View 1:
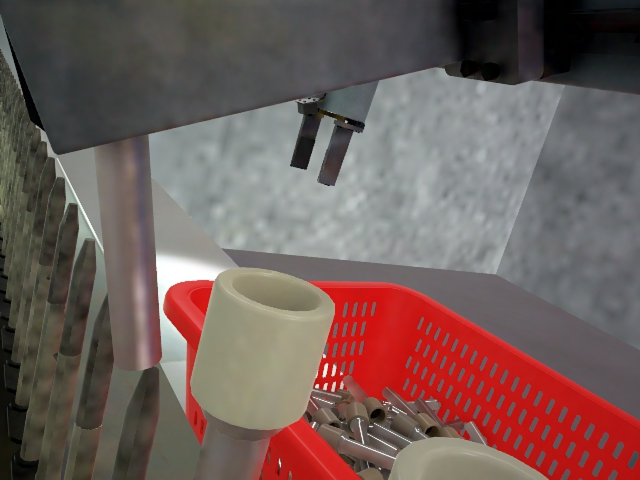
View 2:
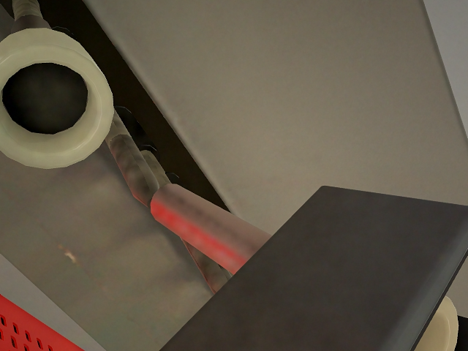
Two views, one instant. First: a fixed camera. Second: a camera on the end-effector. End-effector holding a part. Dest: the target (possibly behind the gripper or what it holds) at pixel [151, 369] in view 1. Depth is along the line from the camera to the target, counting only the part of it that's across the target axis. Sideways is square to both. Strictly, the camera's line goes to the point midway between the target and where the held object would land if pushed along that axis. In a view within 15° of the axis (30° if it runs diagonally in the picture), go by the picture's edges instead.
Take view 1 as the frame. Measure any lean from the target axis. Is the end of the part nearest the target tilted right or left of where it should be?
right
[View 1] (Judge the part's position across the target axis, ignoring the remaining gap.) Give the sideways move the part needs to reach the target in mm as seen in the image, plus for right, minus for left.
+4.0 mm
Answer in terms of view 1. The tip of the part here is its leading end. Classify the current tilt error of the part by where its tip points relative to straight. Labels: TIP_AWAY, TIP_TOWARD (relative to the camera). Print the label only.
TIP_AWAY
